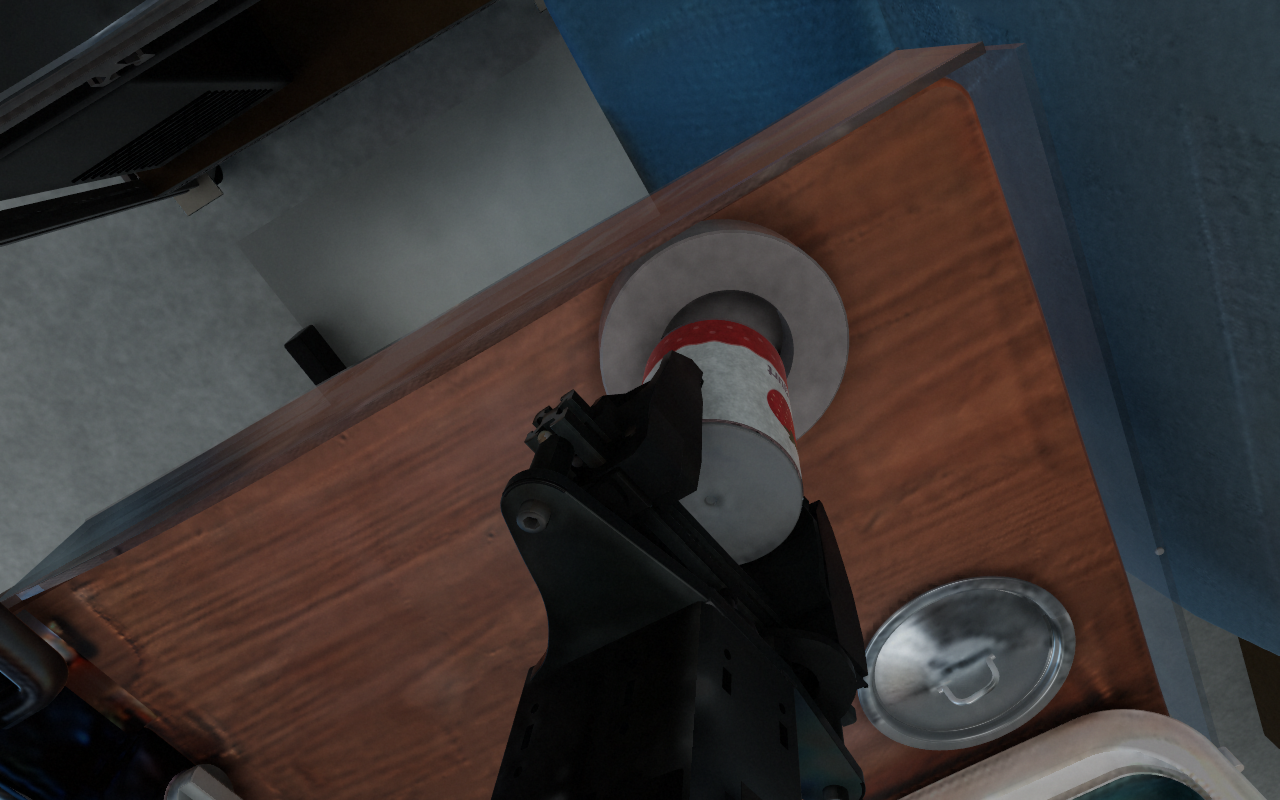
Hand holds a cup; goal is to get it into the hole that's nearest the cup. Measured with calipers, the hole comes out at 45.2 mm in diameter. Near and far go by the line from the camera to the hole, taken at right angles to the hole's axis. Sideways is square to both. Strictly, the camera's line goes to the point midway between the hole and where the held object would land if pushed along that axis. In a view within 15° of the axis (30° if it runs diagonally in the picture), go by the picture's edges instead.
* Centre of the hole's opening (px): [726, 357]
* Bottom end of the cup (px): [714, 380]
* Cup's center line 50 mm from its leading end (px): [711, 475]
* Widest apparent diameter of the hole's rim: 138 px
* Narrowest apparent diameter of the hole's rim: 126 px
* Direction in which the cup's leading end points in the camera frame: [0.10, -0.51, 0.86]
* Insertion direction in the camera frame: [-0.08, -0.39, 0.92]
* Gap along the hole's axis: 15.0 mm
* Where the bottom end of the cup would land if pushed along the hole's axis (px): [706, 363]
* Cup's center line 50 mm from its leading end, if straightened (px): [747, 454]
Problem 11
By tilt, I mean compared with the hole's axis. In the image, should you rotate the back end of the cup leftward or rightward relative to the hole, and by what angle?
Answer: Rightward, 12.4°
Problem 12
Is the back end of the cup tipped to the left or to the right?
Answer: left
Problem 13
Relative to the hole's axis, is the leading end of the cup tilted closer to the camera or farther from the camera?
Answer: Closer
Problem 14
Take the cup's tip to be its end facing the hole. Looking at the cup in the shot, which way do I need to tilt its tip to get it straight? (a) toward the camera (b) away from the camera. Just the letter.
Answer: b
